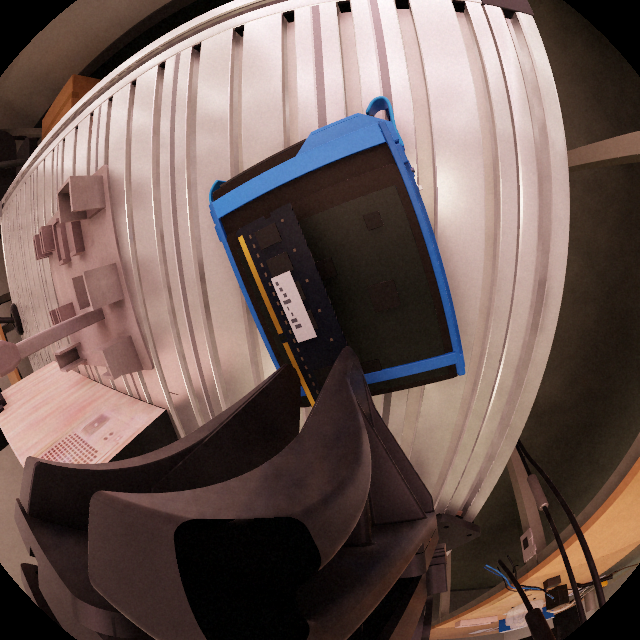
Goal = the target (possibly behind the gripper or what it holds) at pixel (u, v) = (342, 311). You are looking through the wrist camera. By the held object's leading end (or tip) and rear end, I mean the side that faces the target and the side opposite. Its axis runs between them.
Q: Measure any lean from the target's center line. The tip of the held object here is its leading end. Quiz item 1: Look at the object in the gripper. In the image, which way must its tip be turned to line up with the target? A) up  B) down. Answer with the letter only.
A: A
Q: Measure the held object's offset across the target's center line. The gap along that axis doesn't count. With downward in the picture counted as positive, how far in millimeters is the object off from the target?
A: +12.9 mm
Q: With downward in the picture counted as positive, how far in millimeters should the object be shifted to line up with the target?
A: -12.9 mm
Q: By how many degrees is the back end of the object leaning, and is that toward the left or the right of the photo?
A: 2°, toward the right.
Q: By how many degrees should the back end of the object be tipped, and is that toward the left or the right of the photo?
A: 2°, toward the left.
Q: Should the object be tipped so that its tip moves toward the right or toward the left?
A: Its tip should move toward the right.
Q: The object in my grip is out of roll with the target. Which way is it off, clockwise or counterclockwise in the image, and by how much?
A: Counterclockwise, by 2°.
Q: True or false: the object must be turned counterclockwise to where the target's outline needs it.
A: False
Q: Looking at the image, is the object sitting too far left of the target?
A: Yes
